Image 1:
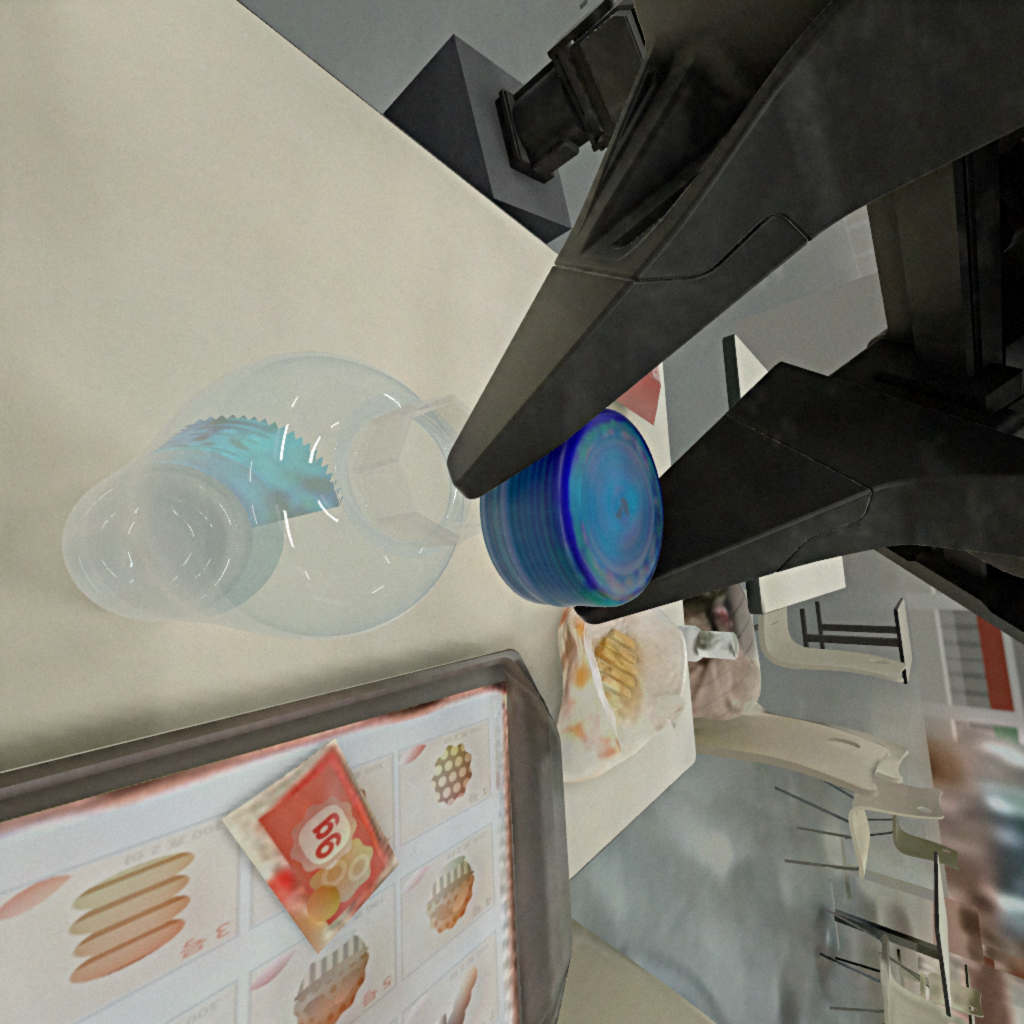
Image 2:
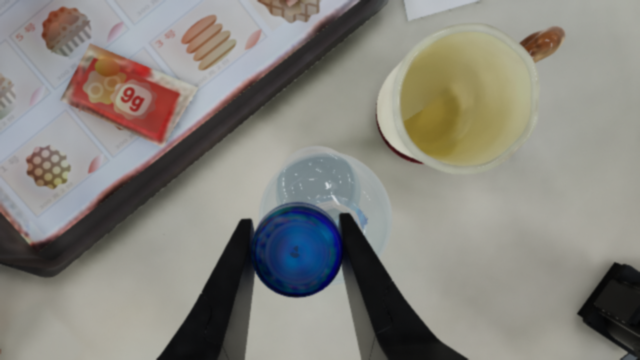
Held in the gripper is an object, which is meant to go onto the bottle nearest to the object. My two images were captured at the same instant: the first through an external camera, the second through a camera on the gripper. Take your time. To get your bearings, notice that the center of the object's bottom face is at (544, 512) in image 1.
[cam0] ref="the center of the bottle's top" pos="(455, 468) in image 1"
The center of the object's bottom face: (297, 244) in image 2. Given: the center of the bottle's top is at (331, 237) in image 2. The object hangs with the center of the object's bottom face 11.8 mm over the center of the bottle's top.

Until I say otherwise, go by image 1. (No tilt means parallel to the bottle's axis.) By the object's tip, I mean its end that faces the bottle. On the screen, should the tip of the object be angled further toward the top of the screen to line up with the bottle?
No
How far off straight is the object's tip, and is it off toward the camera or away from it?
3°, away from the camera
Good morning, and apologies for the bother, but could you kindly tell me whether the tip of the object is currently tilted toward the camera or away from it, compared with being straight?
Away
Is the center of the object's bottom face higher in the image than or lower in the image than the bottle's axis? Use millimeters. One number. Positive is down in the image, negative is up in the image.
11.0
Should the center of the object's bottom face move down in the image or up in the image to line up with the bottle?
up
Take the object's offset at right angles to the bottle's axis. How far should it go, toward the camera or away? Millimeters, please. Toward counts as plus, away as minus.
+7.9 mm
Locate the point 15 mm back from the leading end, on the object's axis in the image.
(617, 505)
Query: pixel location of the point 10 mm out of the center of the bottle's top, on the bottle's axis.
(496, 457)
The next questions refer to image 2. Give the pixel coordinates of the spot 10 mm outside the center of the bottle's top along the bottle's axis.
(333, 244)
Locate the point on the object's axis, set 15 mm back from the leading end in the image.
(297, 252)
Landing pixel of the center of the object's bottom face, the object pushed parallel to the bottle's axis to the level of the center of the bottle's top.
(297, 236)
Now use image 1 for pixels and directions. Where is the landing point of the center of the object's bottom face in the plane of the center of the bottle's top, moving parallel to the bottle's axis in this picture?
(496, 519)
